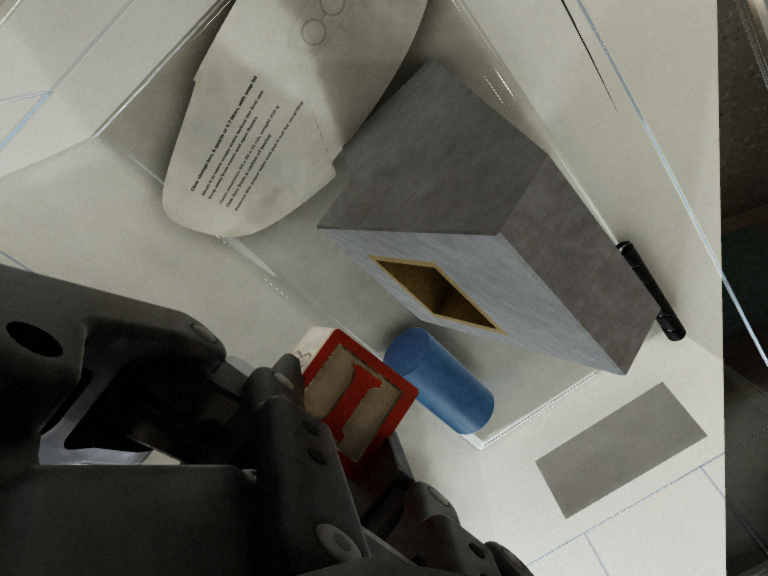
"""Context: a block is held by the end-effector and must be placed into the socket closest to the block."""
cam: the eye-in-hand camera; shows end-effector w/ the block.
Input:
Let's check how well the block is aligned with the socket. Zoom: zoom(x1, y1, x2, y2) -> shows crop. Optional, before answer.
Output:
zoom(260, 220, 540, 500)
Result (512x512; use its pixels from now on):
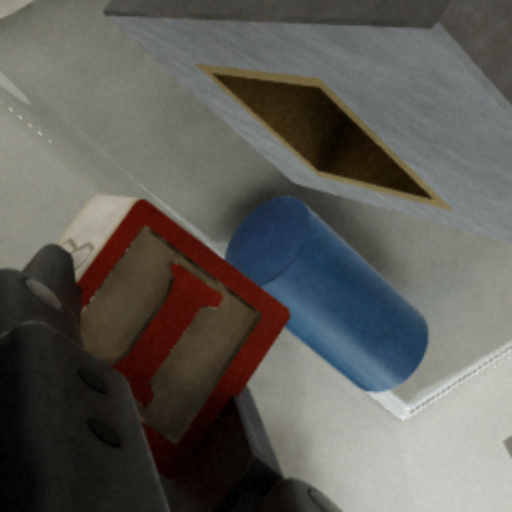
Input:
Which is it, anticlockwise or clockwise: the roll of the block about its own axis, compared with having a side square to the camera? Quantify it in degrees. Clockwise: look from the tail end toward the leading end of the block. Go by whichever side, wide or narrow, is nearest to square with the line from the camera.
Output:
17° clockwise
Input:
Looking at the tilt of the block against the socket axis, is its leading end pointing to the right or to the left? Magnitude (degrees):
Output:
1° right
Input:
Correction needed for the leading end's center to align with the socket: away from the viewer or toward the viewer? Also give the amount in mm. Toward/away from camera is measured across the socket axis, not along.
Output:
7.6 mm away
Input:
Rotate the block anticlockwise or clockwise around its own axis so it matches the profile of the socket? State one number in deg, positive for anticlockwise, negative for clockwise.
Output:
-15
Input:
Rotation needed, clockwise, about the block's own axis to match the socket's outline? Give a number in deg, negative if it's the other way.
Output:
15
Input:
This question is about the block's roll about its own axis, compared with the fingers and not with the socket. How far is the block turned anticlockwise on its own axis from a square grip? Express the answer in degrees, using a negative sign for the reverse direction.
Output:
-5
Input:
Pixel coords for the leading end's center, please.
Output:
x=187, y=247
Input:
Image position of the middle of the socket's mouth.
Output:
x=318, y=134
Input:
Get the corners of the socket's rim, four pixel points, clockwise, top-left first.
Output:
x=211, y=73, x=319, y=87, x=434, y=199, x=318, y=170
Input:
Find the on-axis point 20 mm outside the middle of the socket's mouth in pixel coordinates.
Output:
x=256, y=230
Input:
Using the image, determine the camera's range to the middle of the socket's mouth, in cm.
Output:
17.2 cm
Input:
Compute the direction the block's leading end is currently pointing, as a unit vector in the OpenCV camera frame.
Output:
[0.56, -0.79, 0.24]
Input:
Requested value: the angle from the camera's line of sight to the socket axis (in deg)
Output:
74
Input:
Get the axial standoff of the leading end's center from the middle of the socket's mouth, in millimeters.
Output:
29.7
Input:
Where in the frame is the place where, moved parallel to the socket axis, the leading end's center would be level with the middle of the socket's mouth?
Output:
x=286, y=98
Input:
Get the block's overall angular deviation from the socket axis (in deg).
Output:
1
